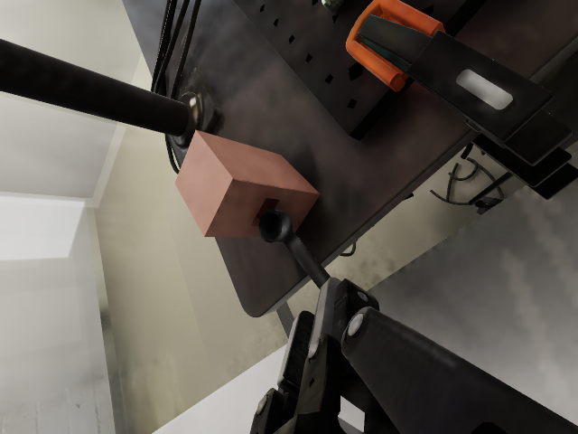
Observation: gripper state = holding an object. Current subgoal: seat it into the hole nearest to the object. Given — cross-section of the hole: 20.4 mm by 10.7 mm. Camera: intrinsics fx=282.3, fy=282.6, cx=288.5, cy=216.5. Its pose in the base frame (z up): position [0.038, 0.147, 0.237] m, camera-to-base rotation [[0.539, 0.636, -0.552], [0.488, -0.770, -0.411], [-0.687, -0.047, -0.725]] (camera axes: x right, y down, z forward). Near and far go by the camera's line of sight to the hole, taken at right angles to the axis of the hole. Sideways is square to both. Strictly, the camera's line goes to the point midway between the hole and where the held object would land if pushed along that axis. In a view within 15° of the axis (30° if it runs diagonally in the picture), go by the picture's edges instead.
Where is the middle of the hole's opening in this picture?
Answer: (265, 212)
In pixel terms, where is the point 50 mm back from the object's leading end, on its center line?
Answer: (319, 280)
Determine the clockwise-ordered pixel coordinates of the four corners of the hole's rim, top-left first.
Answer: (266, 197), (280, 199), (264, 226), (250, 225)
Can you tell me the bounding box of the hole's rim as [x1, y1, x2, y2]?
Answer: [250, 197, 280, 226]
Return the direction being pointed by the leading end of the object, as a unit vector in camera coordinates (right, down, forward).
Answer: [-0.55, -0.63, 0.56]
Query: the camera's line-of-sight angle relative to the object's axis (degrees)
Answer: 53°
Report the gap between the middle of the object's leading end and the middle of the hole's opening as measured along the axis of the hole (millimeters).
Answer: 1 mm
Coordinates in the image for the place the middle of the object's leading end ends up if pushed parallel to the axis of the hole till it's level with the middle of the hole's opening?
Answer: (265, 214)
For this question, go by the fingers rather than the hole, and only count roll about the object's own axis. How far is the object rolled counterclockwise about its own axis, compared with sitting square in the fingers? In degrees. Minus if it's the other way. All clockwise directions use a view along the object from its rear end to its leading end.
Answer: -1
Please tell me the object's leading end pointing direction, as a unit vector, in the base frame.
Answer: [-1.00, -0.01, 0.00]
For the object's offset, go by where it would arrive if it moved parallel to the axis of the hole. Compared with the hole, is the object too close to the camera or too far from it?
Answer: Too far
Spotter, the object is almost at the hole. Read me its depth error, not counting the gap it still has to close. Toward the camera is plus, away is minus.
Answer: -2 mm
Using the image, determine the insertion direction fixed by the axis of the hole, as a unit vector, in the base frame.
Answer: [-1.00, 0.00, 0.00]
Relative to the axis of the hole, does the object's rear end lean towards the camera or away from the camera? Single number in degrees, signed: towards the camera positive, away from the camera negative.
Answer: 0
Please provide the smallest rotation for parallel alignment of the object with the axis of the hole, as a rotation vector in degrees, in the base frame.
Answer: [0, 0, -1]
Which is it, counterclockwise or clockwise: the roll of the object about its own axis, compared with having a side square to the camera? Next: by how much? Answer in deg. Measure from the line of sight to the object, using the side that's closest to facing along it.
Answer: counterclockwise, 30°
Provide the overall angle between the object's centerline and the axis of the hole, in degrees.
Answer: 1°
